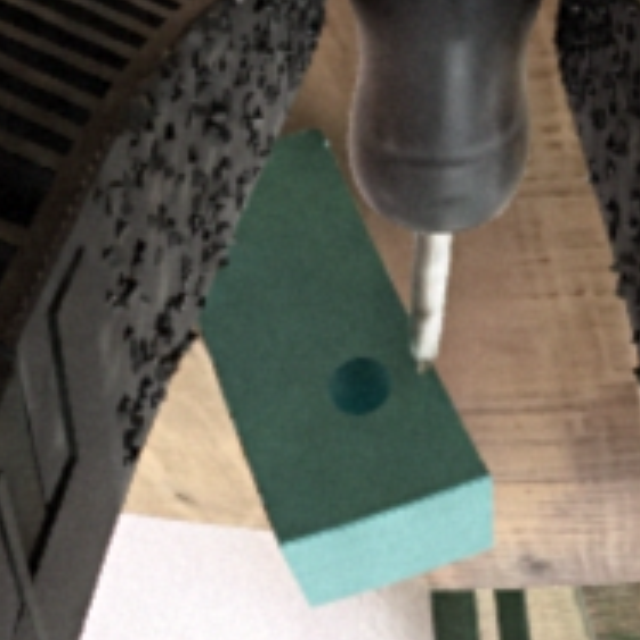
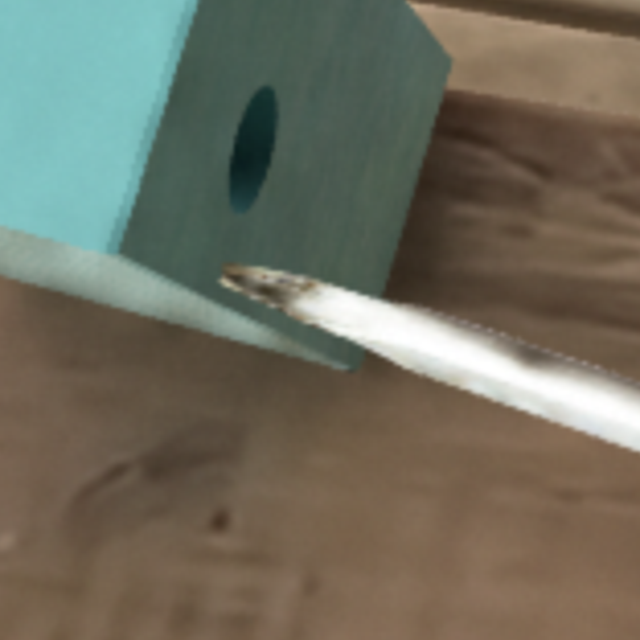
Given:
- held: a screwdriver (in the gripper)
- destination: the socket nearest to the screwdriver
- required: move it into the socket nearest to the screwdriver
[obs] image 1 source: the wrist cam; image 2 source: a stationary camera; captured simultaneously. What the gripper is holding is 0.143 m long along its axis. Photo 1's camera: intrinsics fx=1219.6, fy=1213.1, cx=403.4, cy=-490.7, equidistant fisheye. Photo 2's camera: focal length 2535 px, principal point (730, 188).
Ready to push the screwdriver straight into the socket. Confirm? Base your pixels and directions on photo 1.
Not yet. Tilt the screwdriver's tail end 4.9° left and 2.3° farther from the camera, pivoting on its leading end. Shift the screwdriver 9.0 mm left. Then push it straight in.
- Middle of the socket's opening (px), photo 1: (360, 385)
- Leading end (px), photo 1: (421, 371)
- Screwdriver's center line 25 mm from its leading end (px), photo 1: (429, 293)
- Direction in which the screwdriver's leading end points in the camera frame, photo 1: [-0.03, 0.91, 0.41]
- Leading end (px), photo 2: (221, 271)
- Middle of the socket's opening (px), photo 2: (253, 150)
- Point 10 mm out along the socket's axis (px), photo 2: (387, 186)
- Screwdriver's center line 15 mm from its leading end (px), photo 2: (417, 341)
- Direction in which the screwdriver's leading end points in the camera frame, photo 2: [-0.93, -0.31, 0.18]
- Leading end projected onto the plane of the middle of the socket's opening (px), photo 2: (210, 268)
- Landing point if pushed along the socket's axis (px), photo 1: (422, 373)
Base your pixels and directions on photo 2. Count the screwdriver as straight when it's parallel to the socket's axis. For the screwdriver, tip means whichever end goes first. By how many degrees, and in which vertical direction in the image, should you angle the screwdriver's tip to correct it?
4.0° down
